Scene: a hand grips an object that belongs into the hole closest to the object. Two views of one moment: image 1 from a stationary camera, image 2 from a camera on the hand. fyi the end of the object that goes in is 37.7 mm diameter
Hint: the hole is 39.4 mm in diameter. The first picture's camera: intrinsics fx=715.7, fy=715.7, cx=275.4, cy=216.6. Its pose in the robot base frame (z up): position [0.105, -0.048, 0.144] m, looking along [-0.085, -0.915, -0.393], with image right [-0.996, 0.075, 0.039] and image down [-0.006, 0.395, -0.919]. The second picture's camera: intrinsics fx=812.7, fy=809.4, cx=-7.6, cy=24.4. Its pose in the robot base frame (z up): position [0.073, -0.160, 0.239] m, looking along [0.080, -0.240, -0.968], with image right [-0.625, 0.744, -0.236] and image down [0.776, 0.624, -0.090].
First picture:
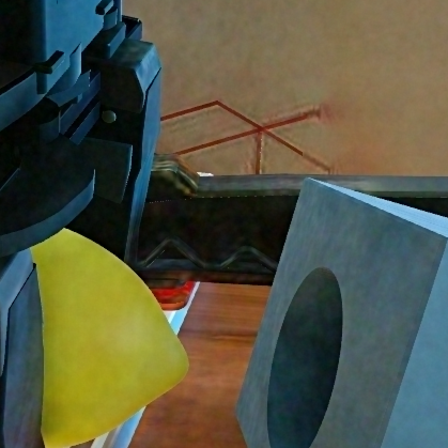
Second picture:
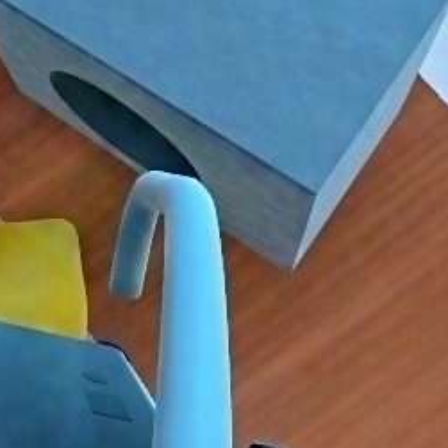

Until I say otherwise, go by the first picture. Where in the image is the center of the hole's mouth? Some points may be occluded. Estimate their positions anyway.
(301, 362)

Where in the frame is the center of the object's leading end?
(187, 369)

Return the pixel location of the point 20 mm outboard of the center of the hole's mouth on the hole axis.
(204, 341)

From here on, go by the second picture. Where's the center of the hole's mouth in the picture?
(122, 130)

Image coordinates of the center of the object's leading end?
(70, 223)

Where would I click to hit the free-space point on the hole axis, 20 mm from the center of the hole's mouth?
(66, 204)

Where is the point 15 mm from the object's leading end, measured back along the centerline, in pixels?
(26, 279)

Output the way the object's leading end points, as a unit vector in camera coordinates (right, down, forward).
[0.64, -0.74, 0.22]

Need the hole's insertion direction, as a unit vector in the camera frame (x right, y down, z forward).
[0.63, -0.75, 0.22]

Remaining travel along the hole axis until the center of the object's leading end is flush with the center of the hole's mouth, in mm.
22.0 mm

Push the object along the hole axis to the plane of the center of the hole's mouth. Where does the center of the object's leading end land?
(130, 142)

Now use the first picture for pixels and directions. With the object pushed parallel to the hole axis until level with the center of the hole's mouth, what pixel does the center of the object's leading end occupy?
(295, 391)

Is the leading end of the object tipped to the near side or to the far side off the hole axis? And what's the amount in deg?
0°

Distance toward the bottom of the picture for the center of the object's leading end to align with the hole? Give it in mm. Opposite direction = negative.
-5.7

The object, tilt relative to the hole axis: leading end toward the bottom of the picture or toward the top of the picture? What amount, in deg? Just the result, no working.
1° down

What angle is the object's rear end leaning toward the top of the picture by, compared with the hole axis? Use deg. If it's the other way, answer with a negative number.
1

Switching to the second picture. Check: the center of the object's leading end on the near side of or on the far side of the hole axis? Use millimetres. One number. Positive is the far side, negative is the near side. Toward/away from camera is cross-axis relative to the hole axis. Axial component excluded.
4.8

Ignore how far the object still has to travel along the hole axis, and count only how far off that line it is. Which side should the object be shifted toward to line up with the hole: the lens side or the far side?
the lens side
